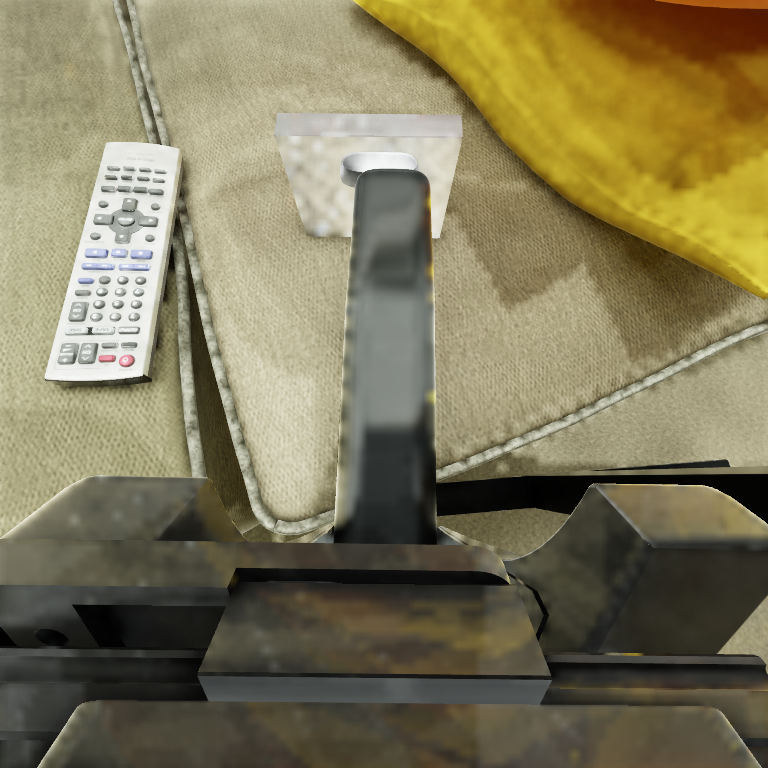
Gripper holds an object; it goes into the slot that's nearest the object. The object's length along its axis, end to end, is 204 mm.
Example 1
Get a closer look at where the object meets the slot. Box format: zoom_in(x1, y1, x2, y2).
zoom_in(210, 110, 550, 450)
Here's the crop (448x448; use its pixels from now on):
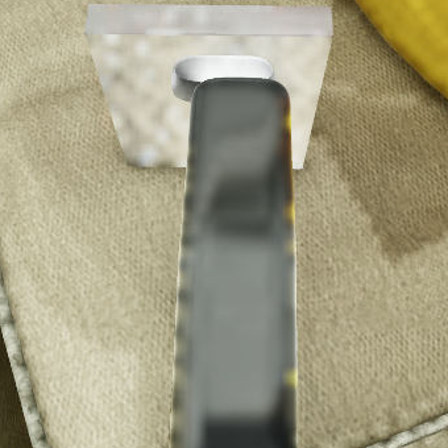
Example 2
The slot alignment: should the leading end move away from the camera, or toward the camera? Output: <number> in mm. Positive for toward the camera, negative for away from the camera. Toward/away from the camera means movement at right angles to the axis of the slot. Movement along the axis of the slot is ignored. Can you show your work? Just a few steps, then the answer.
Leading end at (241, 91), slot at (223, 81)
Gap along the axis ≈ 2.6 mm
Pushed straight in, it lands at (241, 86)
Its miss has a component of 4.4 px away from the camera
Scale that way ≈ 2.19 px/mm
Offset = 4.4 / 2.19 = 2.0 mm
So: +2.0
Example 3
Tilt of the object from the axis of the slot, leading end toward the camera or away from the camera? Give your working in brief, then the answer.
If it were straight, the object would be seen about 40° from end-on
It's seen about 48° from end-on
Its back end leans 48 - 40 = 8° away from the camera, so its leading end points toward the camera
So: Toward
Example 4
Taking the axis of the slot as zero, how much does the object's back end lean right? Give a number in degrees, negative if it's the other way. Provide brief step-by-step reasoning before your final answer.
Leading end at (241, 91)
50 mm back along its center line: (238, 198)
If it were straight, that would be at (240, 188)
The difference has a component of 0.7 px left
At about 2.49 px/mm, that's 0.7 / 2.49 = 0.3 mm
Its back end leans asin(0.3 / 50) = 0° that way
So: 0
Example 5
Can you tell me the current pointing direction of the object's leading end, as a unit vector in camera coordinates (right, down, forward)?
[0.02, -0.99, 0.15]
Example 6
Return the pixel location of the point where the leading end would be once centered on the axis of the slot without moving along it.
(222, 86)
